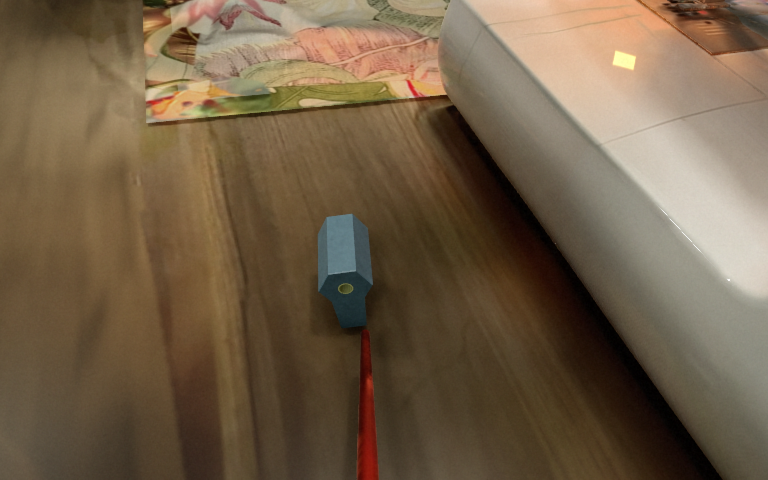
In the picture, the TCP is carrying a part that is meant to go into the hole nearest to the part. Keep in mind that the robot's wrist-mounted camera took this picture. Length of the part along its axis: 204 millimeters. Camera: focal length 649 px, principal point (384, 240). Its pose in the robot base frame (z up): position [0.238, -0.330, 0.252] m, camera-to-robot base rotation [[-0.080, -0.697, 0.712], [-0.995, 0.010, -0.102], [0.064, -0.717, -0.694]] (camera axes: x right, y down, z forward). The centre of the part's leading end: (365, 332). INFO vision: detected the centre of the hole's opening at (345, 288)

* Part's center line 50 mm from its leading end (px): (365, 426)
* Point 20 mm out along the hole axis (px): (347, 328)
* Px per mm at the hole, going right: 2.5
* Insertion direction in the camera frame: [-0.08, -0.70, 0.71]
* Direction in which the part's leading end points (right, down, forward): [-0.03, -0.46, 0.89]
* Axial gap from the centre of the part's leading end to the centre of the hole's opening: 20.3 mm
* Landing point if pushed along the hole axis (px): (362, 291)
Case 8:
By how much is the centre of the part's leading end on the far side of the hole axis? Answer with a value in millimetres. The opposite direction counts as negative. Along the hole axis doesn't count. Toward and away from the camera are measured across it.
2.3
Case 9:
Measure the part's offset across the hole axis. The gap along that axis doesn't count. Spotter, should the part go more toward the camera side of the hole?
Yes
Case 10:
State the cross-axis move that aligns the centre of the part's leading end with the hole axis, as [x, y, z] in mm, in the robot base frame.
[0.0, 6.7, 1.8]
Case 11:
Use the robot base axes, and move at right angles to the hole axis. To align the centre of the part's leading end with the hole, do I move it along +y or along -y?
+y
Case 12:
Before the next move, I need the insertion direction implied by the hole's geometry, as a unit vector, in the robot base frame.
[1.00, 0.00, 0.00]
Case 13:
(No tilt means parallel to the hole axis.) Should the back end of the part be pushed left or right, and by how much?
Right, 3°
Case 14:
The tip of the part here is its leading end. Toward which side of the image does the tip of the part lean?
Right
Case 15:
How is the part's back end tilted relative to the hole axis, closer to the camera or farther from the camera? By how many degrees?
Closer, 17 degrees
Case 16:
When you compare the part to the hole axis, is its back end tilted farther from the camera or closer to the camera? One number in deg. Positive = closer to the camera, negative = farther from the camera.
17
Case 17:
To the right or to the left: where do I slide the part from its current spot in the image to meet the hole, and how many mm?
To the left, 6.5 mm
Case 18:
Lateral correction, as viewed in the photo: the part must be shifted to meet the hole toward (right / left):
Left
